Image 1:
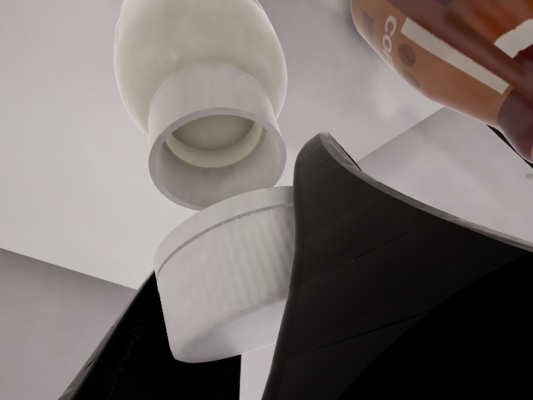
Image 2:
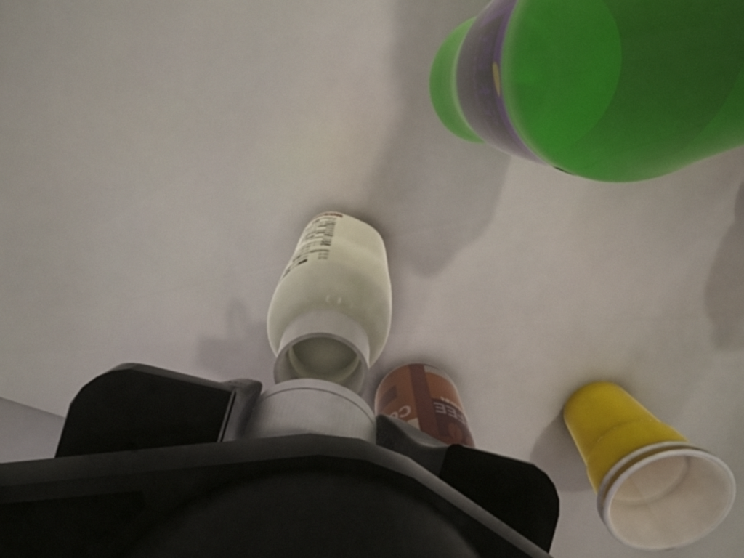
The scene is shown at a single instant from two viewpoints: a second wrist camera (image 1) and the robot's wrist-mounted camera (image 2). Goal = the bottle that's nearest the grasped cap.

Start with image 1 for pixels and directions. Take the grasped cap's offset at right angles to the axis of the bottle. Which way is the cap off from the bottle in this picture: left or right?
right
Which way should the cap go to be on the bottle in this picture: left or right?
left
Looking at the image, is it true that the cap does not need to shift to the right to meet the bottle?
Yes
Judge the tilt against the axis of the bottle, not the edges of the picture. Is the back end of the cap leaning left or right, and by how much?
Right, 7°
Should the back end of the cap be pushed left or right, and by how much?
Left, 7°
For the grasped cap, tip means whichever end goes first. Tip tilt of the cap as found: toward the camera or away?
As found, the tip is tilted 9° toward the camera.
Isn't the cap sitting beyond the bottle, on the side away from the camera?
Yes
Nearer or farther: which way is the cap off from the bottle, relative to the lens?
Farther
